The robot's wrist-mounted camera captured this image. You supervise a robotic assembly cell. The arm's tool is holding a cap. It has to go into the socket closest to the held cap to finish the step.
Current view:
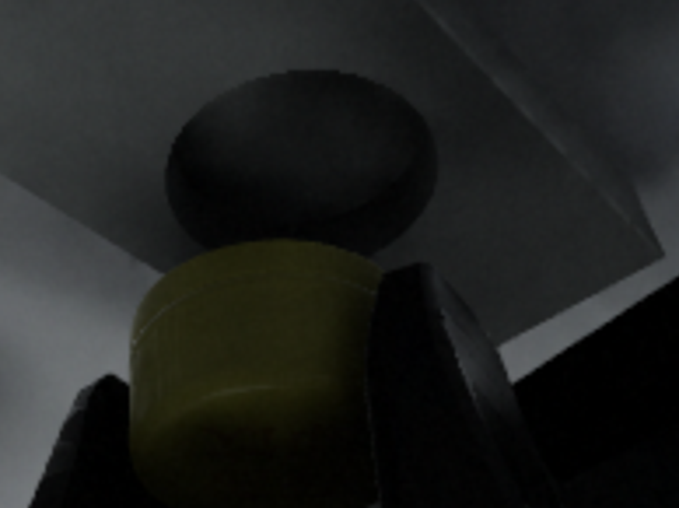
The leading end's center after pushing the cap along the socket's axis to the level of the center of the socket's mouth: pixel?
(261, 201)
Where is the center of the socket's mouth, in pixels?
(302, 181)
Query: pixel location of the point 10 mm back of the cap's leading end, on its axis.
(276, 409)
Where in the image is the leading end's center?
(271, 332)
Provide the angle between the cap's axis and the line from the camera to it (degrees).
53.2
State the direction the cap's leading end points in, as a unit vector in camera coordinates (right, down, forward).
[-0.06, -0.73, 0.68]
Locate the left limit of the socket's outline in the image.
(166, 195)
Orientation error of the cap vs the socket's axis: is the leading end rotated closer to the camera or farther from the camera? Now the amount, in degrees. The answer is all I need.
1.3 degrees closer
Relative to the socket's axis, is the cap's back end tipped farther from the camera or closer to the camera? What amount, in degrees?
1.3 degrees farther
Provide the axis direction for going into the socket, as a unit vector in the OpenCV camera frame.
[-0.07, -0.71, 0.70]
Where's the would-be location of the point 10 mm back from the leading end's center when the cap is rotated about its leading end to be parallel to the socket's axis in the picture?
(277, 407)
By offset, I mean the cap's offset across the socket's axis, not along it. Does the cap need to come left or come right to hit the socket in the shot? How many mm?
Right, 5 mm
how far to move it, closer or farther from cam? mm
closer, 3 mm
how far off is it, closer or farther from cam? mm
farther, 3 mm
